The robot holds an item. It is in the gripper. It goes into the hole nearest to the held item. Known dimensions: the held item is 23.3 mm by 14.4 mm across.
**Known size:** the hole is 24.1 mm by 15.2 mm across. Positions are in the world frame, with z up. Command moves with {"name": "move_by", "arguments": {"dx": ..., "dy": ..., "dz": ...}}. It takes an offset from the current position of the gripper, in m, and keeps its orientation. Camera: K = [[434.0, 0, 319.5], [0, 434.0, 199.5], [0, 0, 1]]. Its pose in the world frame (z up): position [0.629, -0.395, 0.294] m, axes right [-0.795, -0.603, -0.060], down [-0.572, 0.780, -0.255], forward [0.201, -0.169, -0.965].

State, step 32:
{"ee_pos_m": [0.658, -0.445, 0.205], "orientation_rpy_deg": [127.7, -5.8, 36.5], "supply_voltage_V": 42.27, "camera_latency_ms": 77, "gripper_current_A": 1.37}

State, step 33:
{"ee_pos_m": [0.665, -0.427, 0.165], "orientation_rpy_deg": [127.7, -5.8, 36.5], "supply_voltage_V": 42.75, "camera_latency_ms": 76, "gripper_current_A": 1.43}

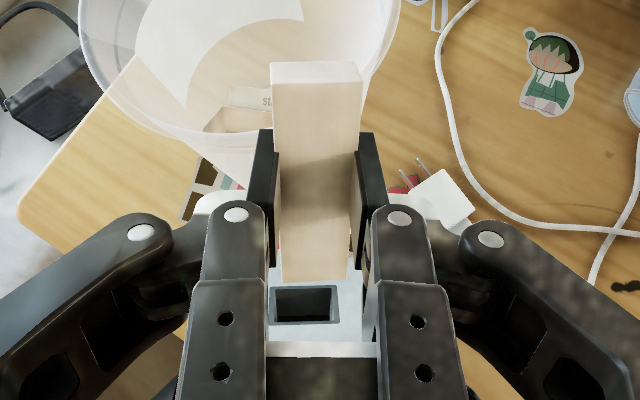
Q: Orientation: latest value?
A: [127.7, -5.8, 36.5]
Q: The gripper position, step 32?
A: [0.658, -0.445, 0.205]
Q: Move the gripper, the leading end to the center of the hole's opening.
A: {"name": "move_by", "arguments": {"dx": -0.004, "dy": 0.013, "dz": -0.022}}
